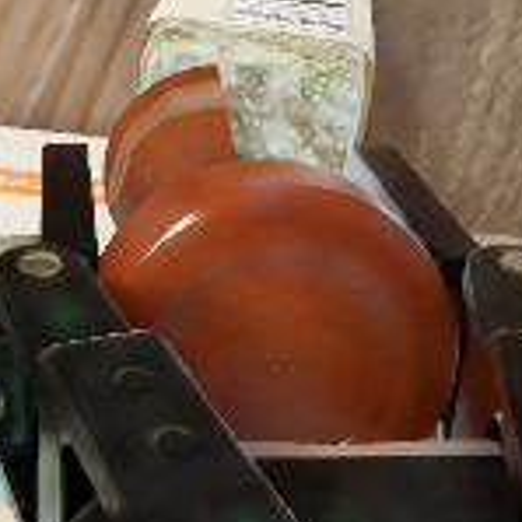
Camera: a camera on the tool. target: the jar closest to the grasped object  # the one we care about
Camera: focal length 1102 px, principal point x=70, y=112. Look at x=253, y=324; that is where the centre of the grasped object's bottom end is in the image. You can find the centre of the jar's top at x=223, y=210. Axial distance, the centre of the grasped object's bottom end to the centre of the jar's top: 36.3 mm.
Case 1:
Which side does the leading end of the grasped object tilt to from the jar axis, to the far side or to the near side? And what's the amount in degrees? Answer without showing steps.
far side, 10.7°
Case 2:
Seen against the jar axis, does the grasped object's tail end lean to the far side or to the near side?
near side
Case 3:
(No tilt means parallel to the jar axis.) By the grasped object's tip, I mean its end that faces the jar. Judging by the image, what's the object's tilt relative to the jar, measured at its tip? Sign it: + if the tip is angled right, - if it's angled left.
-14.2°
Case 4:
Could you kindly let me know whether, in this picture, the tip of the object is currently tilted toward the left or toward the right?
The tip is tilted toward the left.
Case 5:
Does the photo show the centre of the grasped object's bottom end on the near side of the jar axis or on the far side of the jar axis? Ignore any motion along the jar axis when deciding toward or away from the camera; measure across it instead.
near side
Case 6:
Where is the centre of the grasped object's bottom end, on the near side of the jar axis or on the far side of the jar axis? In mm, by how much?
near side, 4 mm
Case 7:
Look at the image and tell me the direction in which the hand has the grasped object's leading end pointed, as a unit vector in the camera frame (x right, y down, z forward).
[-0.04, -0.24, 0.97]
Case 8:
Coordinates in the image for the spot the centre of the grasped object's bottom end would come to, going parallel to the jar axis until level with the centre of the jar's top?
x=272, y=199
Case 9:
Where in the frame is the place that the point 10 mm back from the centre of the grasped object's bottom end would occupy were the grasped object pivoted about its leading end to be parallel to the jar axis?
x=247, y=369
